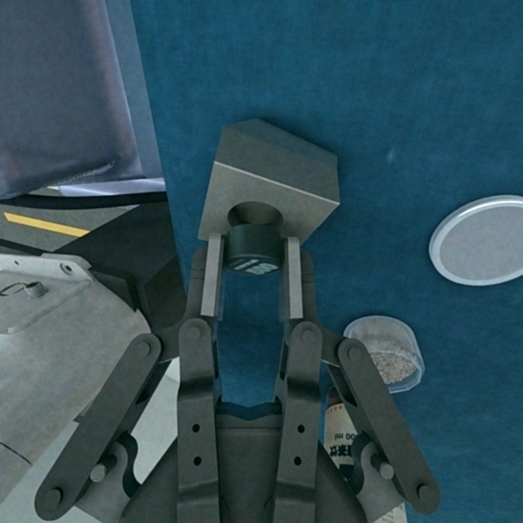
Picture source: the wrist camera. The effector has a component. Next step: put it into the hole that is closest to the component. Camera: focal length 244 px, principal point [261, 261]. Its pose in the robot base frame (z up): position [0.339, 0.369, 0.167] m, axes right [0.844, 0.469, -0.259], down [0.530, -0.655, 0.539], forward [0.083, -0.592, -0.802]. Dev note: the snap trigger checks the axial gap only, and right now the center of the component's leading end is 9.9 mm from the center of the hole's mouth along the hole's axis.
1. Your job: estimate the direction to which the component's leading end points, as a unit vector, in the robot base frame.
[-0.45, 0.42, -0.79]
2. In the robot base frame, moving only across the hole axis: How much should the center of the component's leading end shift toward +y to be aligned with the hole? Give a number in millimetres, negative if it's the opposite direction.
0
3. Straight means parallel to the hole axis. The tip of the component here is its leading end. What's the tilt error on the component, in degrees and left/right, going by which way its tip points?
4.4° left
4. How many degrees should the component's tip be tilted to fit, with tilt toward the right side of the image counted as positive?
4.4°
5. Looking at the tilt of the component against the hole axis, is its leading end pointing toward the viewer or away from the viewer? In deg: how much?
Toward, 8.6°
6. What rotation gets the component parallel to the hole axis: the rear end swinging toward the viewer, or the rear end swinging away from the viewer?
Toward
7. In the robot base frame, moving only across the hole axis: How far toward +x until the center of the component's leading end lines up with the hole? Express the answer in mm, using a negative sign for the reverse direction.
0
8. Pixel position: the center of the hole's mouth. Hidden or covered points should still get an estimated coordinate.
[255, 221]
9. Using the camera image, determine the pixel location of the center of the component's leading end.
[254, 237]
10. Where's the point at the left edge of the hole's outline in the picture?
[227, 217]
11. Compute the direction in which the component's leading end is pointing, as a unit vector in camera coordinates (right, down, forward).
[0.02, -0.94, 0.34]
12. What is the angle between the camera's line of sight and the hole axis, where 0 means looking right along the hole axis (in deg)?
51.8°
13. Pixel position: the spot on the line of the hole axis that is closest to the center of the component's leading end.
[253, 237]
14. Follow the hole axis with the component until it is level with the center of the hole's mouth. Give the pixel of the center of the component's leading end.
[256, 221]
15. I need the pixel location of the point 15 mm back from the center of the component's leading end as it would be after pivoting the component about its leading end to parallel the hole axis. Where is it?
[251, 263]
